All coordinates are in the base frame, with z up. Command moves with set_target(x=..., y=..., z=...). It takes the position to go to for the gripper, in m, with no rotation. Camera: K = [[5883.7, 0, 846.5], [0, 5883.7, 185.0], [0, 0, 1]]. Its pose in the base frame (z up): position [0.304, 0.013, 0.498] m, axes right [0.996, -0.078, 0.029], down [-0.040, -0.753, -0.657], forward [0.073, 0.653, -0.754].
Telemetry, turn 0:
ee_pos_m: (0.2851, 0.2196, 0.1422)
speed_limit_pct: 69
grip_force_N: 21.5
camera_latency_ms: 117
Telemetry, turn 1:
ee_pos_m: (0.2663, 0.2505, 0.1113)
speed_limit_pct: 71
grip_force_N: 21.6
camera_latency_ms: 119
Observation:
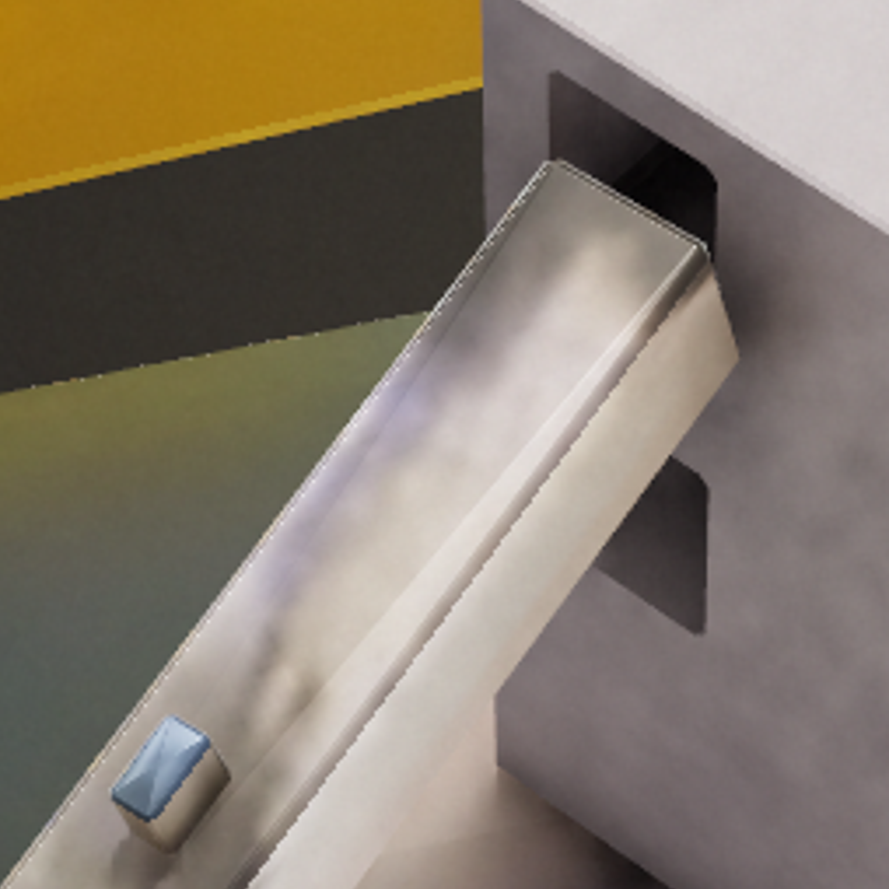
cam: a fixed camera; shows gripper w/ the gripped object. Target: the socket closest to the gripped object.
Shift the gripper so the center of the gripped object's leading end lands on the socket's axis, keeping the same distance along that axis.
set_target(x=0.2627, y=0.2539, z=0.1095)
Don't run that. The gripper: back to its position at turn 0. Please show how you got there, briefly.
Now at (0.2663, 0.2505, 0.1113)
Move by (0.0188, -0.0309, 0.0309)
x: 0.2663 + 0.0188 = 0.2851
y: 0.2505 - 0.0309 = 0.2196
z: 0.1113 + 0.0309 = 0.1422
Final answer: set_target(x=0.2851, y=0.2196, z=0.1422)
